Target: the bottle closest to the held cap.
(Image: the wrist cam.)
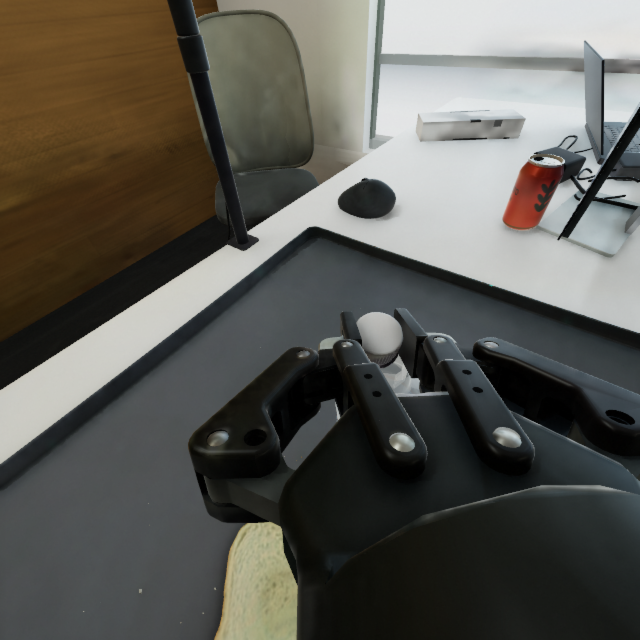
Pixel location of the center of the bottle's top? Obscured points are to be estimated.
(389, 360)
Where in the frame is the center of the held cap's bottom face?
(374, 346)
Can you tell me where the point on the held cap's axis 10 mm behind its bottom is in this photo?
(376, 338)
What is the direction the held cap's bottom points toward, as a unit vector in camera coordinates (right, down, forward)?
[0.01, 0.51, 0.86]
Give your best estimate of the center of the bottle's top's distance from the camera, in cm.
17.7 cm
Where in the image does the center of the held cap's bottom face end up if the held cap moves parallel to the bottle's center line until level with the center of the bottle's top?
(373, 353)
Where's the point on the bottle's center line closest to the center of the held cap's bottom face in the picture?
(391, 352)
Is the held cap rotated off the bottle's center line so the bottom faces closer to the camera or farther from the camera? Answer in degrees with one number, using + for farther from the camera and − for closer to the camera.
11
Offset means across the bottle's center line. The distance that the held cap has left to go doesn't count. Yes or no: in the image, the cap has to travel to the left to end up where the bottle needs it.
No
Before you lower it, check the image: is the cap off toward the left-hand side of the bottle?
Yes
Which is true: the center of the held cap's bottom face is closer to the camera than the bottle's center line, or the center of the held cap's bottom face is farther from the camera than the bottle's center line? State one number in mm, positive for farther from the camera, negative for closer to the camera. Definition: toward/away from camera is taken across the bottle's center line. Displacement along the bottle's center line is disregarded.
2.5
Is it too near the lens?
No
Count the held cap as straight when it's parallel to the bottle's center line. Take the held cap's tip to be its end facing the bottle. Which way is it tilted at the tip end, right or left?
left
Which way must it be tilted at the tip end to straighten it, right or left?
right
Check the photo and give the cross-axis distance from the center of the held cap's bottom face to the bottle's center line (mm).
10.0
